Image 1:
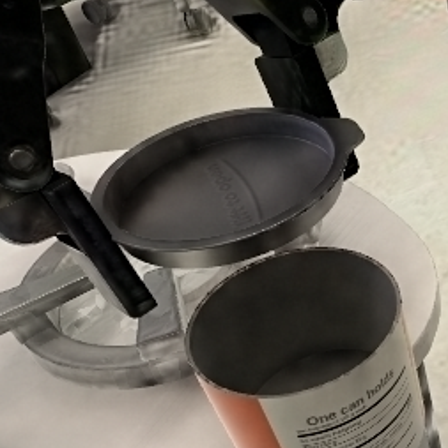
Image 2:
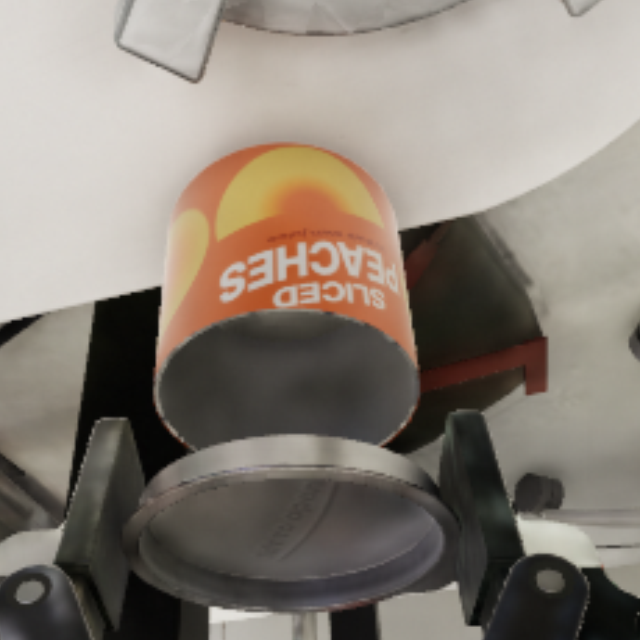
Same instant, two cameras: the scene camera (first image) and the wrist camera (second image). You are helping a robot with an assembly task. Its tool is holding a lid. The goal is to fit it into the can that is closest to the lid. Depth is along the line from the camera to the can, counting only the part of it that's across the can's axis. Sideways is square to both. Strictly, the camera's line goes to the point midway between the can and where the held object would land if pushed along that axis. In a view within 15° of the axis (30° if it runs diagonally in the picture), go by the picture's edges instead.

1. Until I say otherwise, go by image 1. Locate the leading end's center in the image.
[230, 195]

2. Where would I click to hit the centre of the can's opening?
[294, 315]

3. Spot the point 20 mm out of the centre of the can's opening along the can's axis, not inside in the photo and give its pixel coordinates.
[274, 263]

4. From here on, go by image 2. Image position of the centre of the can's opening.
[287, 401]

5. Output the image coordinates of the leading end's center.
[290, 519]

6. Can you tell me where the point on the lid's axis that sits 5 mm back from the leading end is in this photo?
[291, 541]

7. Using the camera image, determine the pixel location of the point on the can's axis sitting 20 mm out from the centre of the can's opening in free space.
[288, 471]

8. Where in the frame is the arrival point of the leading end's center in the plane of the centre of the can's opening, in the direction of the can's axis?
[287, 372]

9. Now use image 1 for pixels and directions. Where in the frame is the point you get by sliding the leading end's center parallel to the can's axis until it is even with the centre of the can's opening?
[272, 300]

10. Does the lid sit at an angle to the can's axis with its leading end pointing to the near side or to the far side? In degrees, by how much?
Far side, 1°

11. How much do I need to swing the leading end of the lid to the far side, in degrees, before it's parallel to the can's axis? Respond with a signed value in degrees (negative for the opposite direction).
-1

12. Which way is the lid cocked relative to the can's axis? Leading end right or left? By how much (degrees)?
0°

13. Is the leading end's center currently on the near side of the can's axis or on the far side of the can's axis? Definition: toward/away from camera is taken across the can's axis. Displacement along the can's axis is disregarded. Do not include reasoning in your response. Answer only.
Far side

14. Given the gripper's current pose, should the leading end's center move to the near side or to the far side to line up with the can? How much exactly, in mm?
Near side, 10 mm
